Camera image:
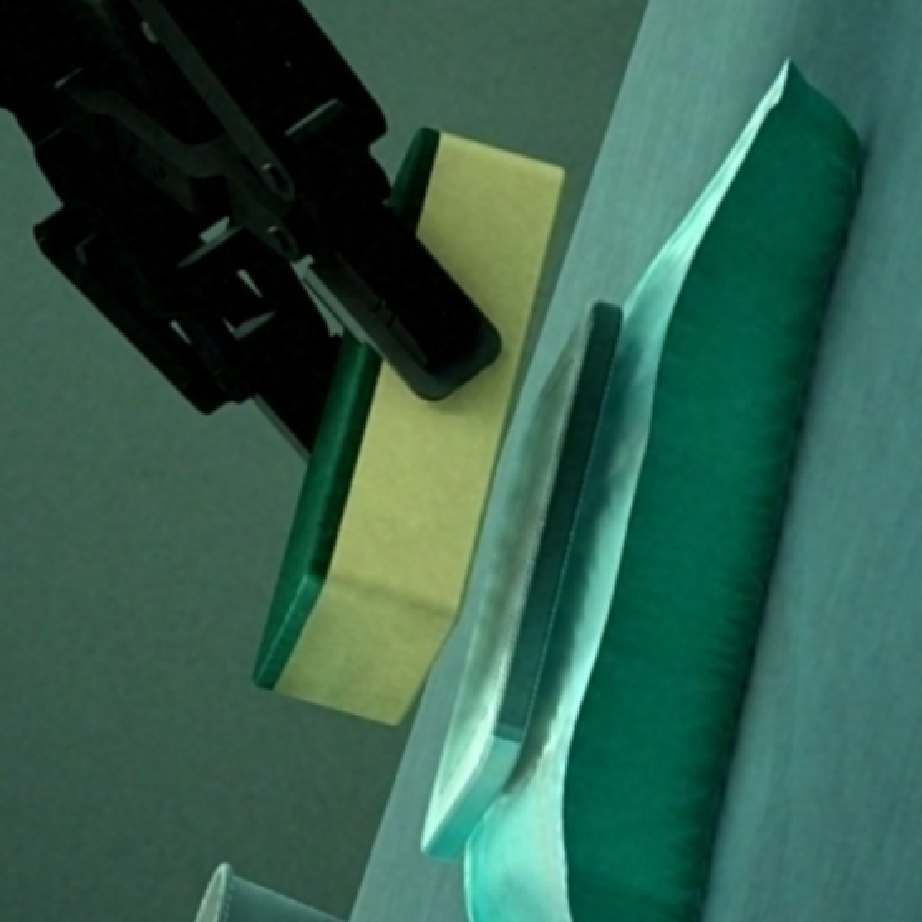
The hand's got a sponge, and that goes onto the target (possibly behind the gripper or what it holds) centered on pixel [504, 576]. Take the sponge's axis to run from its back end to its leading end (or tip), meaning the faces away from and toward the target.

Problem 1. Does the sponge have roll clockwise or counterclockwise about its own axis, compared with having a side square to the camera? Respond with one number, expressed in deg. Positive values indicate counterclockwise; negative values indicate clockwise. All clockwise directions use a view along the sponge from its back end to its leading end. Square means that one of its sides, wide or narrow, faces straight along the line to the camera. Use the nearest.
25
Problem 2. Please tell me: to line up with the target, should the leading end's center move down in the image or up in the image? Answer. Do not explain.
Down
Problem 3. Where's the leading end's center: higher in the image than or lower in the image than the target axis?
Higher
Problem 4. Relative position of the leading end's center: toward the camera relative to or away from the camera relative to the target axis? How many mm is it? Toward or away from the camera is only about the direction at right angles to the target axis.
Hard to tell from this view: somewhere between 1.0 mm toward and 12.0 mm away. I'd look again from closer, or from another side.
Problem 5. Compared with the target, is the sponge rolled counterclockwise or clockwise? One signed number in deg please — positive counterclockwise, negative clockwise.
2
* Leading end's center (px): [484, 448]
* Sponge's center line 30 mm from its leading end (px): [342, 407]
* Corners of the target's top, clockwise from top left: [597, 284], [482, 761], [414, 863], [524, 410]
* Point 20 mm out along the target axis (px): [410, 549]
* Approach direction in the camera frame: [0.95, 0.28, 0.11]
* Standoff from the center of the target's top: 11.0 mm
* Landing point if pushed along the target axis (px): [535, 464]
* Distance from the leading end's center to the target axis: 24.0 mm
